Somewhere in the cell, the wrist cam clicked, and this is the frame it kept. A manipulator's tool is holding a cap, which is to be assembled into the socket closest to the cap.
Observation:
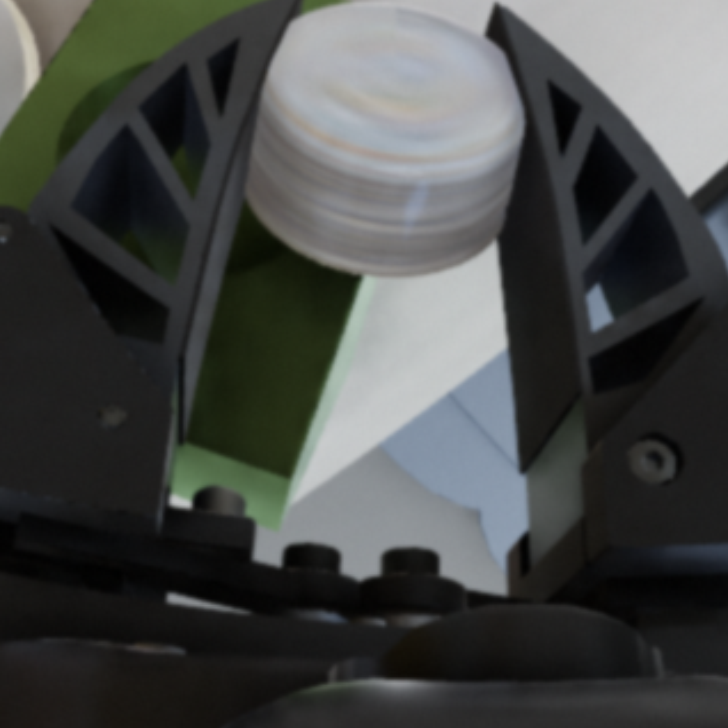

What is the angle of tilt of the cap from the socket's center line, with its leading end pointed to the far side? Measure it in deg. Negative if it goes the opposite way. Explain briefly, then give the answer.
Leading end at (375, 181)
20 mm back along its center line: (396, 76)
If it were straight, that would be at (397, 97)
The difference has a component of 22.7 px to the far side
At about 5.38 px/mm, that's 22.7 / 5.38 = 4.2 mm
Its rear end leans asin(4.2 / 20) = 12° that way, so its leading end points to the near side
Answer: -12
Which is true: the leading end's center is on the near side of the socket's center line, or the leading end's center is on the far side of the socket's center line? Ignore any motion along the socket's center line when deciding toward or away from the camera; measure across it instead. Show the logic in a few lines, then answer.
Leading end at (375, 181), socket at (192, 159)
Gap along the axis ≈ 10.9 mm
Pushed straight in, it lands at (365, 220)
Its miss has a component of 34.7 px to the near side
Scale that way ≈ 5.05 px/mm
Offset = 34.7 / 5.05 = 6.9 mm
Answer: Near side
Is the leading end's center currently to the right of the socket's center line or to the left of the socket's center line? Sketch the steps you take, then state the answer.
Leading end at (375, 181), socket at (192, 159)
Gap along the axis ≈ 10.9 mm
Pushed straight in, it lands at (365, 220)
Its miss has a component of 180.2 px right
Scale that way ≈ 6.28 px/mm
Offset = 180.2 / 6.28 = 28.7 mm
Answer: Right
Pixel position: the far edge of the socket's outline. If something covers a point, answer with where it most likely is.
(214, 59)
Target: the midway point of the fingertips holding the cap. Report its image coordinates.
(391, 24)
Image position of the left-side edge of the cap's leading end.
(239, 162)
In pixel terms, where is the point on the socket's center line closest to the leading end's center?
(194, 117)
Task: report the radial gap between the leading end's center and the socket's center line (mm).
29.5 mm
